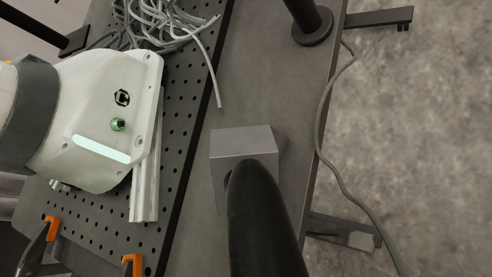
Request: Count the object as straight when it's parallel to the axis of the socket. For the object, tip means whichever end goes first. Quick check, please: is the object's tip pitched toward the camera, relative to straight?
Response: Yes
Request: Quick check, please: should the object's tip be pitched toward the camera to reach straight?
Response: No
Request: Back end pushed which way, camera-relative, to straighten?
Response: Toward the camera.
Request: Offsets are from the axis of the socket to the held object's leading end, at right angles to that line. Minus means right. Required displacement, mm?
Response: 3.4 mm
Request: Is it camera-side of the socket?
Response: Yes.
